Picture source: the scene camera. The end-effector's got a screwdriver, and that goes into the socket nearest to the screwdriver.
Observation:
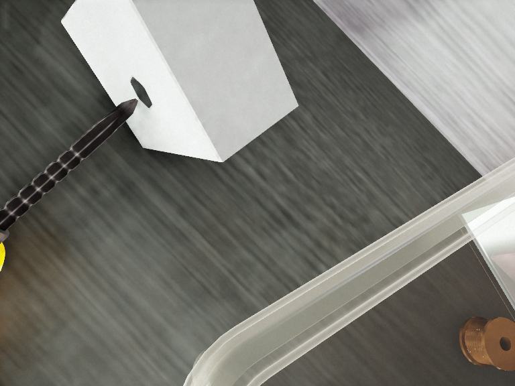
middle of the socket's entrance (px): (141, 92)
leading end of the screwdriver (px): (136, 99)
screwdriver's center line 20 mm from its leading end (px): (90, 141)
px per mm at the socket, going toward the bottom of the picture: 3.3
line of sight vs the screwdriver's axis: 82 deg
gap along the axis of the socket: 2.1 mm
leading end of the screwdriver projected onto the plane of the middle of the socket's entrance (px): (142, 96)
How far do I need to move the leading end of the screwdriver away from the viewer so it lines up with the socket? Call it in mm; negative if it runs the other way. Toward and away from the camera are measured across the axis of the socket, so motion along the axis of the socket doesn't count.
-1.3
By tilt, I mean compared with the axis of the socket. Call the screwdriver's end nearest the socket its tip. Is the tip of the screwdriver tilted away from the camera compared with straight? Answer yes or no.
no
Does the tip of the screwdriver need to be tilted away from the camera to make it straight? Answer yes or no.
yes
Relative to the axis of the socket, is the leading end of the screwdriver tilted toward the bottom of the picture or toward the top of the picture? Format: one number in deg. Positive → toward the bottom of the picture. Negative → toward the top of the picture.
-10
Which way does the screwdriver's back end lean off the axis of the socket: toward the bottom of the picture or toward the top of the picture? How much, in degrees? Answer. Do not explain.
down, 10 deg
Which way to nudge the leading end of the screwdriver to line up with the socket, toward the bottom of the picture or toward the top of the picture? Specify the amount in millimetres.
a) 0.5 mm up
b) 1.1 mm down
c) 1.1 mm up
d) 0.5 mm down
c
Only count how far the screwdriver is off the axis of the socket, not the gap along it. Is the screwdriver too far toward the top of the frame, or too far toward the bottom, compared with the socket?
Too far toward the bottom
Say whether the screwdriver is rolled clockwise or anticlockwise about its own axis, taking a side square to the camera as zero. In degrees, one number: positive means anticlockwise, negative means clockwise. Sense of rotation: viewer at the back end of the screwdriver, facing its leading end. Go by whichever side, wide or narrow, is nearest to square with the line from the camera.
-21
